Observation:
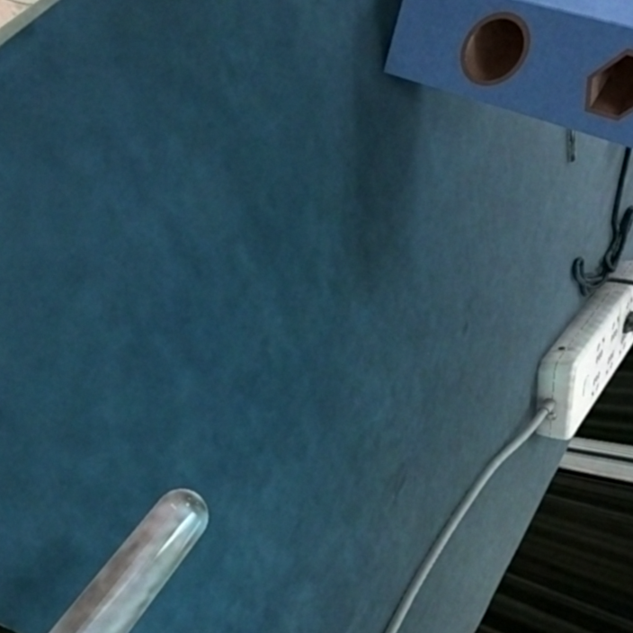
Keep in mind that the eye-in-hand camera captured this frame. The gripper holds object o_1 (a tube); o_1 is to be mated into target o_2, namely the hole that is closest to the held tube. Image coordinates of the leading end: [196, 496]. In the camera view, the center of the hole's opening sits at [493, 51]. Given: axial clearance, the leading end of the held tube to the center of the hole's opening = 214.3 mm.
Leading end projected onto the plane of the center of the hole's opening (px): [502, 56]
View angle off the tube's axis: 66 degrees
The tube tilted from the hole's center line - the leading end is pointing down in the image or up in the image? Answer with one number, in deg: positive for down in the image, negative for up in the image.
15
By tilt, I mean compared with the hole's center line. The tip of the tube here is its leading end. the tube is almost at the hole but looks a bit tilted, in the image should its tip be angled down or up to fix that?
its tip should be angled up.
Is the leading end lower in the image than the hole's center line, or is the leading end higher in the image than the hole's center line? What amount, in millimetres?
0.5 mm lower
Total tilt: 15 degrees
